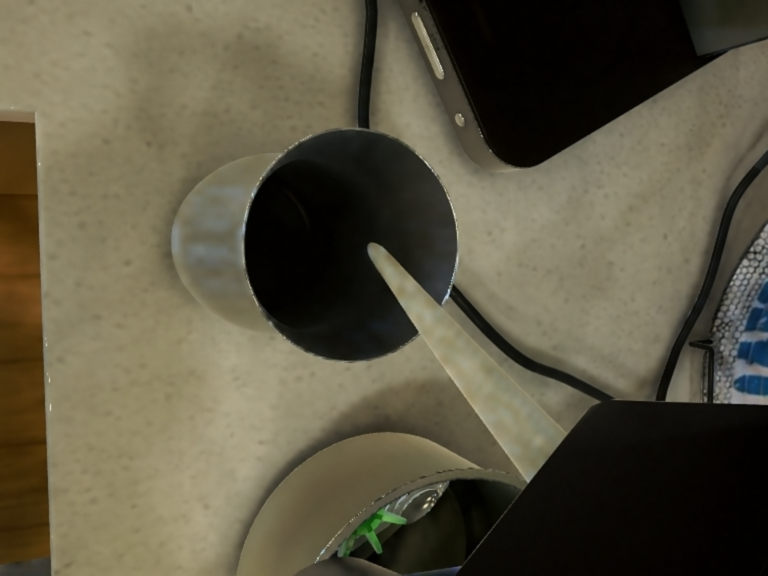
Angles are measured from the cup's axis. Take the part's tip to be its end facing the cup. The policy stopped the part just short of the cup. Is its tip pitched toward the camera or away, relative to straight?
Its tip is pitched away from the camera.
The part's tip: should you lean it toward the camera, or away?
toward
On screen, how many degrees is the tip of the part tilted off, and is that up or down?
8°, up
